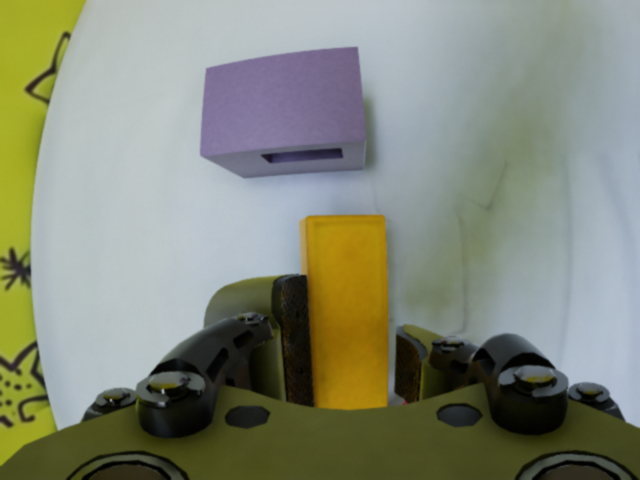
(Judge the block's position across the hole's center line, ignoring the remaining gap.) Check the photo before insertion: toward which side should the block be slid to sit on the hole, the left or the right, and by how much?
The left, 13.7 mm

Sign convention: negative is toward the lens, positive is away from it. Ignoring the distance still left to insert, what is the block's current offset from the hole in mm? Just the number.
-10.6

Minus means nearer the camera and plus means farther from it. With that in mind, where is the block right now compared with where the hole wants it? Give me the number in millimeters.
-10.6 mm
